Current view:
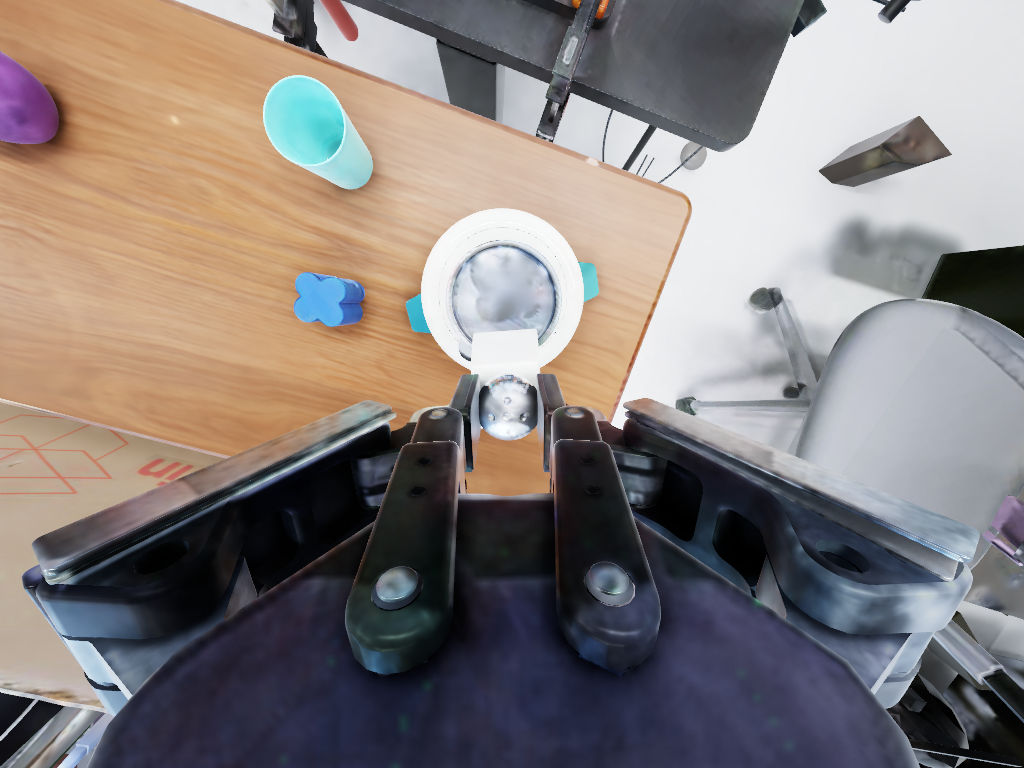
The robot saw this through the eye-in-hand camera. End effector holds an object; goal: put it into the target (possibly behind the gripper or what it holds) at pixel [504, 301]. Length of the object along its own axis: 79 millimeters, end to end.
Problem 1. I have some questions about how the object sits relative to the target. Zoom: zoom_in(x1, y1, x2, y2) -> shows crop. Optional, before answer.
zoom_in(350, 160, 700, 510)
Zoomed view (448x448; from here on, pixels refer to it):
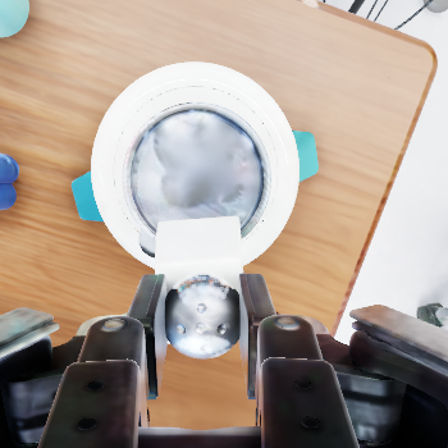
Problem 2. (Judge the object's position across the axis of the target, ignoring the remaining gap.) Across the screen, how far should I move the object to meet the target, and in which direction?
1 mm to the left
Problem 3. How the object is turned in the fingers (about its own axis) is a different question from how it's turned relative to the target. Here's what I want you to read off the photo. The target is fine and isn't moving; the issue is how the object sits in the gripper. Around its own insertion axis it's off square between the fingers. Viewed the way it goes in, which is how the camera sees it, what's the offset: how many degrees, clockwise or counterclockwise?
4 degrees counterclockwise
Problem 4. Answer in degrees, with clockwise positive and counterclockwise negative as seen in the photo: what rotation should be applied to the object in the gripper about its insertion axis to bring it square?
+4°
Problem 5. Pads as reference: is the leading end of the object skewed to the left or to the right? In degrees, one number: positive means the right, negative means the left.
-1
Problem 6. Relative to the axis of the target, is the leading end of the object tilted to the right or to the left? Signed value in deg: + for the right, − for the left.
1
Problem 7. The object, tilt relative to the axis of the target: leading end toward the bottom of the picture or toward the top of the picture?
up
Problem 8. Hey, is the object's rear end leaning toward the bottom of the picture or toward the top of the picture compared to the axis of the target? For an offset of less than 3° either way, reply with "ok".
down
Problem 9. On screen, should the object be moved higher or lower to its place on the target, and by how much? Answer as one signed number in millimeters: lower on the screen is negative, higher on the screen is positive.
+33 mm
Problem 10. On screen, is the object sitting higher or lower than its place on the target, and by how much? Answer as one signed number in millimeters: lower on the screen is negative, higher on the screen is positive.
-33 mm
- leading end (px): (201, 257)
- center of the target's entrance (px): (197, 181)
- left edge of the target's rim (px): (130, 181)
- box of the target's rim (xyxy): [130, 110, 263, 247]
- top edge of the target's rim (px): (197, 110)
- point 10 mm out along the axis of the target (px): (197, 181)
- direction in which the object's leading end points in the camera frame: [-0.02, -0.33, 0.94]
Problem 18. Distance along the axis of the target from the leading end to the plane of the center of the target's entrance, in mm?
Hard to tell when looking along the axis: about 0 to 20 mm. A look from the side would help.
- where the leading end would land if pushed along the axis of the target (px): (200, 256)
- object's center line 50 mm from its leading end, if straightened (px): (205, 280)
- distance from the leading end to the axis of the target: 33 mm
